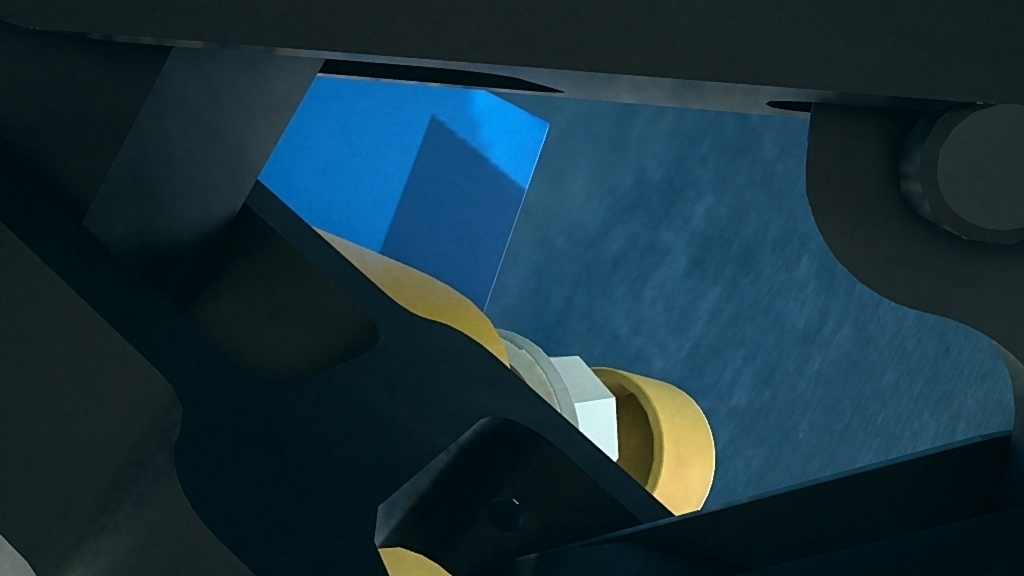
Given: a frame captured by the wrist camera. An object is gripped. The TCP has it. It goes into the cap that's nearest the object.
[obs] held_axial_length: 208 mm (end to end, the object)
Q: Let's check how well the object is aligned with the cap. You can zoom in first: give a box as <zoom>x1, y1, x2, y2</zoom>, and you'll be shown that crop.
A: <zoom>430, 226, 780, 576</zoom>
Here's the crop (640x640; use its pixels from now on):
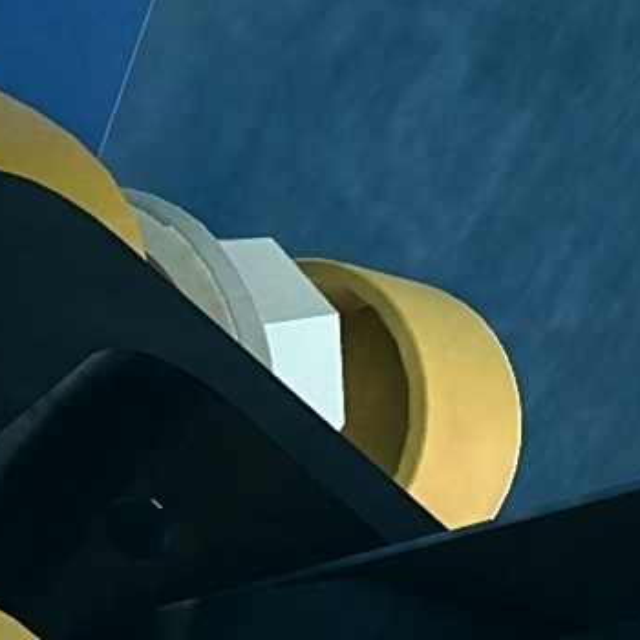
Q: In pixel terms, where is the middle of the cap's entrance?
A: [295, 410]
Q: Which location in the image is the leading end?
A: [235, 365]
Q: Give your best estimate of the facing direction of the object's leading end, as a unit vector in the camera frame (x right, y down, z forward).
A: [0.63, 0.01, 0.77]
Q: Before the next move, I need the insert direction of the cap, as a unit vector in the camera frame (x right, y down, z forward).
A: [0.65, 0.21, 0.73]
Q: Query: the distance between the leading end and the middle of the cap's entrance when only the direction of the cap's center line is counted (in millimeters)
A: 13.1 mm
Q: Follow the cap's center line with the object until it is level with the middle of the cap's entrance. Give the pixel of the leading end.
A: [319, 380]
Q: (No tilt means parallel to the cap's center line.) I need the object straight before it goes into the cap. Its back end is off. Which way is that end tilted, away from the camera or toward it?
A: Toward the camera.
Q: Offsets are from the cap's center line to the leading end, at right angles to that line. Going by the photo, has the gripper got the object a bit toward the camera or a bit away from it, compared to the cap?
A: A bit toward the camera, 2.4 mm.
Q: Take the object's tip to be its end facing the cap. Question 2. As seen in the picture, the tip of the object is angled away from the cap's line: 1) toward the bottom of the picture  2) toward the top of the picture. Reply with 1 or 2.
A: 2
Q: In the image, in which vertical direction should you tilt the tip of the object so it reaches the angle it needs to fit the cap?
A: Down
